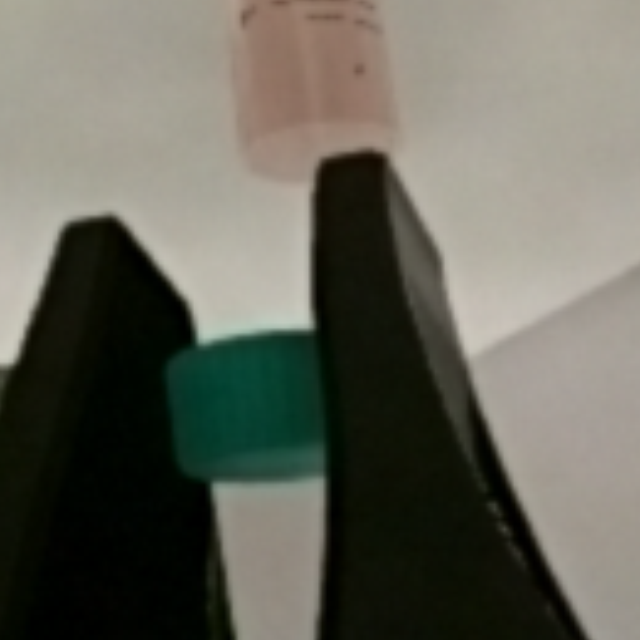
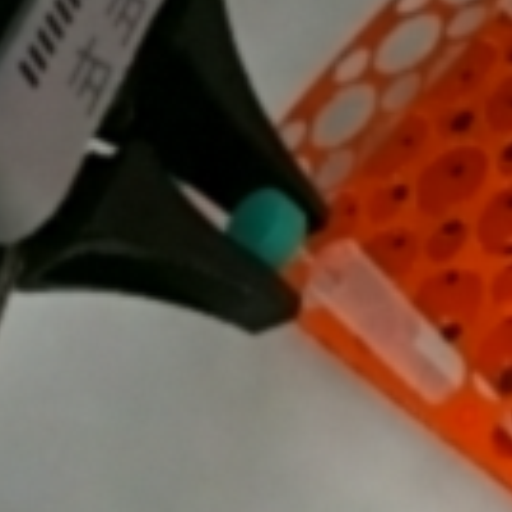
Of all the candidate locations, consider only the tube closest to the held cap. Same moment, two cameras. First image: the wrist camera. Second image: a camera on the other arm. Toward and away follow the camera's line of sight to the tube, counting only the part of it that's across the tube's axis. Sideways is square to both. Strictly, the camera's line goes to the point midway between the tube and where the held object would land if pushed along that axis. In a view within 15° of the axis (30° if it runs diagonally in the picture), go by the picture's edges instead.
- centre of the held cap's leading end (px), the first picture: [275, 360]
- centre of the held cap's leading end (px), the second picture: [274, 244]
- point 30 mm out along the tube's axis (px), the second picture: [271, 202]
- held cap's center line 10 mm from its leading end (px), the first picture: [286, 459]
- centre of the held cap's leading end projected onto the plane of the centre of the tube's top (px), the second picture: [318, 288]
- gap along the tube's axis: 21.4 mm
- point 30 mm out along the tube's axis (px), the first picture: [356, 439]
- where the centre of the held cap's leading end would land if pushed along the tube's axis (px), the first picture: [255, 160]
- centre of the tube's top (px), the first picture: [321, 155]
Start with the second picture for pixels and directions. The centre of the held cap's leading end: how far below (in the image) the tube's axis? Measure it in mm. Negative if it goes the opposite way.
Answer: 6.7
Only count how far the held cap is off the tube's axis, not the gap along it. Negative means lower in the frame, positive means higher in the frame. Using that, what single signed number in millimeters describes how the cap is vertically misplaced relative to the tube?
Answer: -6.7 mm
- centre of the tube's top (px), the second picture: [332, 266]
